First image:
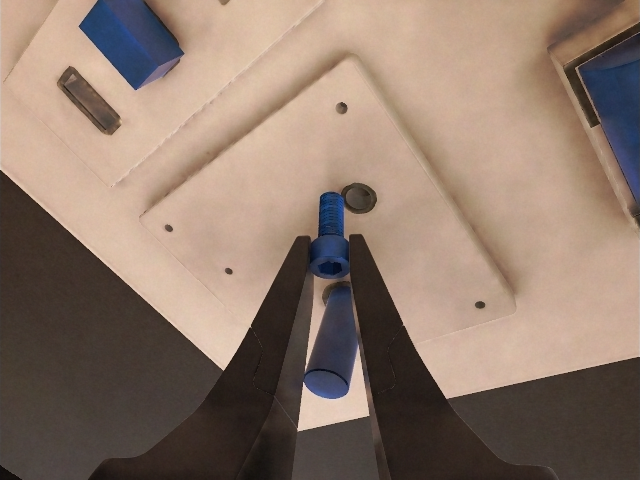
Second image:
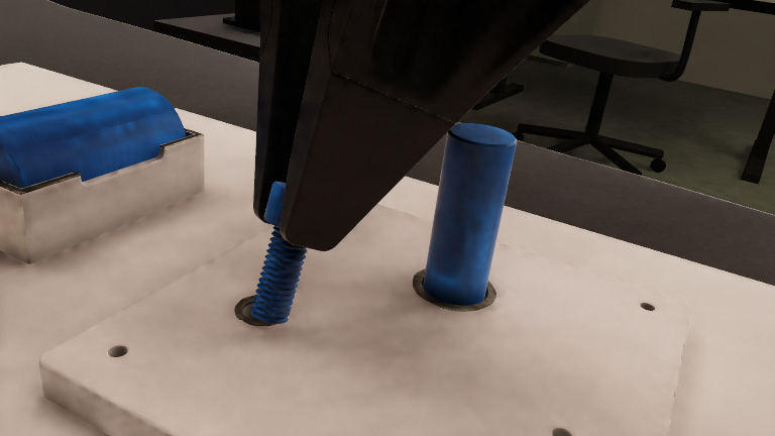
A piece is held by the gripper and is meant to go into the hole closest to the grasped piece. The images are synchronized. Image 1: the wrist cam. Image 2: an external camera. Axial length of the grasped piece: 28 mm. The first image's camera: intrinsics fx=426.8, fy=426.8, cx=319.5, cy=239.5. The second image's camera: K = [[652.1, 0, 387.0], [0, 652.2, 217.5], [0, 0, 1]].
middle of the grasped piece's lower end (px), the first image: (331, 199)
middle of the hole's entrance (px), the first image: (358, 198)
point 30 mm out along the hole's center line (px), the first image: (341, 250)
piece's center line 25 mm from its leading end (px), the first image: (330, 259)
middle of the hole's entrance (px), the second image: (262, 309)
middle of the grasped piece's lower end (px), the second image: (268, 316)
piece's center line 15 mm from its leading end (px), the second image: (286, 249)
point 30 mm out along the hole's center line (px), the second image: (267, 188)
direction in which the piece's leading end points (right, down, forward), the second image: [-0.27, 0.95, 0.13]
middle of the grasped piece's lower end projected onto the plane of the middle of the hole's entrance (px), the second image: (268, 332)
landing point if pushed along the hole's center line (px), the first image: (334, 193)
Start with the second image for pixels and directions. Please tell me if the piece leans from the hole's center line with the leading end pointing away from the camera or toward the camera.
toward
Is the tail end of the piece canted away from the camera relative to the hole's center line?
yes
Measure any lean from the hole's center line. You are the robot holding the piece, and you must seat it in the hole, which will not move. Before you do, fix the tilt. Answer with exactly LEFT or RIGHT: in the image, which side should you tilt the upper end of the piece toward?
LEFT
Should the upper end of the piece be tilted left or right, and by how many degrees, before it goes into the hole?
Left, 12 degrees
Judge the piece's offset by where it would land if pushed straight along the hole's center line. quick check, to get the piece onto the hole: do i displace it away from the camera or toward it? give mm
away from the camera, 8.5 mm
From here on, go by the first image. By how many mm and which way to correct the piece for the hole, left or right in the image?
8.5 mm right
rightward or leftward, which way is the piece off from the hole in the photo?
leftward
